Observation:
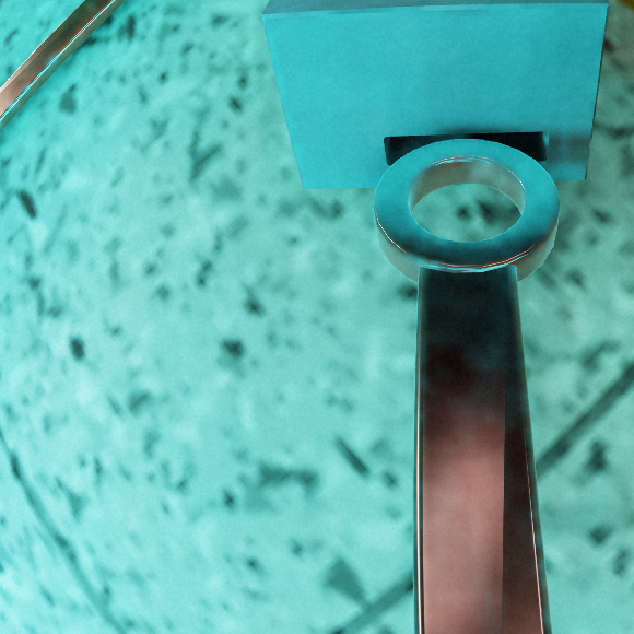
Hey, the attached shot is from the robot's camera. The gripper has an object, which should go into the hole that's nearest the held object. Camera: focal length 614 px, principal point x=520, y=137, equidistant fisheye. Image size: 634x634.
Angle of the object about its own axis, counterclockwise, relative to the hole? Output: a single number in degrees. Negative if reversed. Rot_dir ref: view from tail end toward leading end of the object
-2
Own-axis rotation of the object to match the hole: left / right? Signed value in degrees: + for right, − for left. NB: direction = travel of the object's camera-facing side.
-2
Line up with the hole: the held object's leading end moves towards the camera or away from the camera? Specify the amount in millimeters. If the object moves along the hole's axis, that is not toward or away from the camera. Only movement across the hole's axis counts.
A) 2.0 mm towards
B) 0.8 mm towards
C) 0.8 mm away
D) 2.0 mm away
D
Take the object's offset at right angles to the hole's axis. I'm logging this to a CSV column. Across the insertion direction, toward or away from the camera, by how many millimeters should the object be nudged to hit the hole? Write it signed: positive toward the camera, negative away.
-2.0
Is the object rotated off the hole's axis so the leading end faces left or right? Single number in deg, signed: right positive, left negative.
+1
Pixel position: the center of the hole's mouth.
x=466, y=149
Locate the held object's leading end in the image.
x=465, y=151
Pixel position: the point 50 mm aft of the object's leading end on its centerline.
x=471, y=387
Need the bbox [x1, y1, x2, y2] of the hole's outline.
[382, 131, 549, 166]
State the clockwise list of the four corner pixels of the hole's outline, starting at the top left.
x=382, y=136, x=549, y=131, x=547, y=161, x=387, y=166
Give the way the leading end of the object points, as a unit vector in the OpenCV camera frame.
[-0.08, -0.63, 0.77]
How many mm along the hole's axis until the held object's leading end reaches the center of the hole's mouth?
2.9 mm
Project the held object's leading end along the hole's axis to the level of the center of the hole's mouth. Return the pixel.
x=465, y=141
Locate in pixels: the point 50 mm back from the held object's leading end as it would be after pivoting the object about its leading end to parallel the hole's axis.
x=476, y=388
